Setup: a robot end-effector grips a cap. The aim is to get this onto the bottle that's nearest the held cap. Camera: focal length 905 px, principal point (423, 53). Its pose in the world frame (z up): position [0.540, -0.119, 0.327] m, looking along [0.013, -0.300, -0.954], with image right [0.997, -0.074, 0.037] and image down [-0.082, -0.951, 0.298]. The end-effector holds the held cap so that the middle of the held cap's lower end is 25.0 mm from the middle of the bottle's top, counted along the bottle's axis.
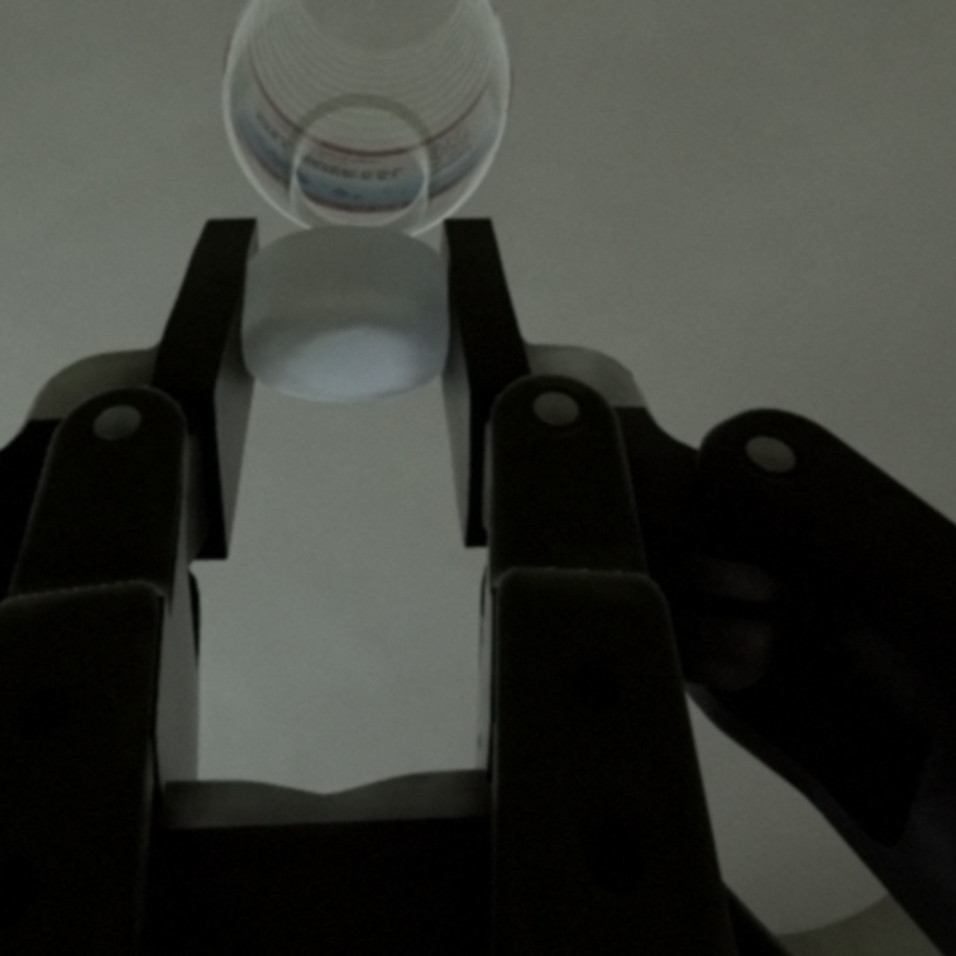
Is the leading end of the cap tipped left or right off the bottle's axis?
left
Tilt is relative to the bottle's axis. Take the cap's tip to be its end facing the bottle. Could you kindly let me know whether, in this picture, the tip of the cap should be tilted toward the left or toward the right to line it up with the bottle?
The tip should be tilted toward the right.
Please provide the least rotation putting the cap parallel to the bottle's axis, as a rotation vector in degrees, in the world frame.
[-29, 2, 0]
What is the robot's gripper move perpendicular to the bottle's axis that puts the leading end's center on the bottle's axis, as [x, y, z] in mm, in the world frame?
[0.6, 0.1, 0.0]
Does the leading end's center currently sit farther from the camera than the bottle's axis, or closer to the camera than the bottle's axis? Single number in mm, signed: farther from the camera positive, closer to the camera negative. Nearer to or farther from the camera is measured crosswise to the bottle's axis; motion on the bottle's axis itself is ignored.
0.2
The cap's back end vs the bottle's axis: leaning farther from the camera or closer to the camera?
farther
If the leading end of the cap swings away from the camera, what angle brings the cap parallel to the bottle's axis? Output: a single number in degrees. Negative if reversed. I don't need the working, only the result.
29.0
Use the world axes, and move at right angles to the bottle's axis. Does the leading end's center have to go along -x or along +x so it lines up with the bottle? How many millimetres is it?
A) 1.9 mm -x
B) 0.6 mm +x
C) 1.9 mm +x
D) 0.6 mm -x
B
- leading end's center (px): (348, 280)
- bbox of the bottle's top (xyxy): [290, 132, 428, 258]
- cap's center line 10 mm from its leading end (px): (346, 350)
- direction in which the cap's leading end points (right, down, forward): [-0.03, -0.72, 0.69]
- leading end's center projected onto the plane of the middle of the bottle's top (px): (355, 197)
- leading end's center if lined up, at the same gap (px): (353, 279)
